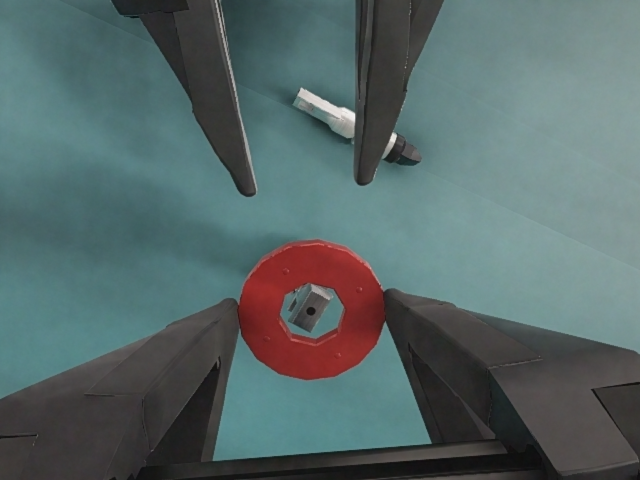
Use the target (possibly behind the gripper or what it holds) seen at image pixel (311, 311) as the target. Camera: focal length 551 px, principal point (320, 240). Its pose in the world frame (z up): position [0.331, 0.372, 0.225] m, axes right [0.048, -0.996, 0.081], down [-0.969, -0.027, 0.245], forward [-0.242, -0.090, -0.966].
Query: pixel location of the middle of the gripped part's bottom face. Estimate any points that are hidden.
(311, 308)

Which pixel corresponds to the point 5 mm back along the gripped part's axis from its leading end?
(312, 315)

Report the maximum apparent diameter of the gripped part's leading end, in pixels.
145

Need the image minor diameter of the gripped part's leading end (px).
132

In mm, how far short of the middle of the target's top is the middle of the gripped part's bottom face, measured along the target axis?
12.3 mm

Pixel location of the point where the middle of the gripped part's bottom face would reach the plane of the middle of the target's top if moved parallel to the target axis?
(309, 294)

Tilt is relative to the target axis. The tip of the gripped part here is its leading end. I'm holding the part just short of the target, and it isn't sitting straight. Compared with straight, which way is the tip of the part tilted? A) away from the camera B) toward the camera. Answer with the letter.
B

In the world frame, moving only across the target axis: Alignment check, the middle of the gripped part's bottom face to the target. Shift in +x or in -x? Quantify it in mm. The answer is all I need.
5.8 mm -x

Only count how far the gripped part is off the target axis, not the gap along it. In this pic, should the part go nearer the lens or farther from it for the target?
Farther

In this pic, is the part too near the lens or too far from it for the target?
Too near

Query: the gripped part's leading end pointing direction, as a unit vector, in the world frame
[0.04, -0.03, -1.00]

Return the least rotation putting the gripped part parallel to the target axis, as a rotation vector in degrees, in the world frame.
[2, 2, 0]
